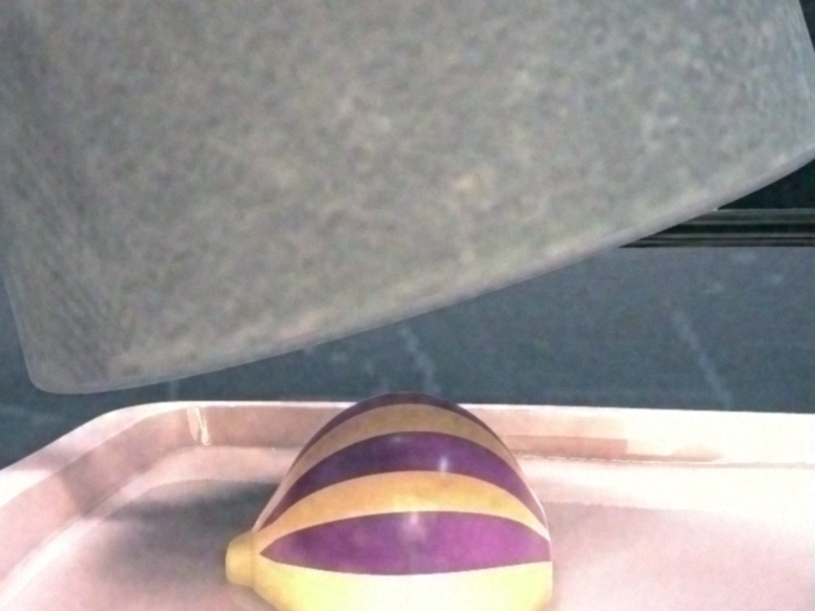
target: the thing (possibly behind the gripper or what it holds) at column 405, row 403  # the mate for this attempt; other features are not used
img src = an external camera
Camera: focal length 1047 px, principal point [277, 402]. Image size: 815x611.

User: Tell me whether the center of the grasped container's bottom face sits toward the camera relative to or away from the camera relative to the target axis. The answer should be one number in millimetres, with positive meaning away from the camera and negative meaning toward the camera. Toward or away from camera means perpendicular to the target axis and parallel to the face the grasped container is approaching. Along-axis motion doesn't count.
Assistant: 11
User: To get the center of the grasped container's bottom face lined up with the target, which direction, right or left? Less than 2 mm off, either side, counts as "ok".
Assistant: ok
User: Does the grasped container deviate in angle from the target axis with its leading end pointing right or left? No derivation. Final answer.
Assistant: right
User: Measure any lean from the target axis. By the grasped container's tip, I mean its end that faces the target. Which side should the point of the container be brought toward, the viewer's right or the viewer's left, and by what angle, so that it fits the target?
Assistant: The viewer's left, 16°
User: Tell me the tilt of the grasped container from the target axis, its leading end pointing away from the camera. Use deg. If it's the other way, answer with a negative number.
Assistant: -1
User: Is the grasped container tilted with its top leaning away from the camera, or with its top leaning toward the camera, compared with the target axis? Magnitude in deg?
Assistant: away, 1°
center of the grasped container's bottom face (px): [409, 255]
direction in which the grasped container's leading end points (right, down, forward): [0.31, 0.93, 0.20]
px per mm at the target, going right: 6.5
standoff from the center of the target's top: 22 mm
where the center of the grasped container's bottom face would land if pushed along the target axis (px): [408, 385]
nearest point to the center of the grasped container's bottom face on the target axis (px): [405, 264]
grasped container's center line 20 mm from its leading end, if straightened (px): [409, 125]
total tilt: 16°
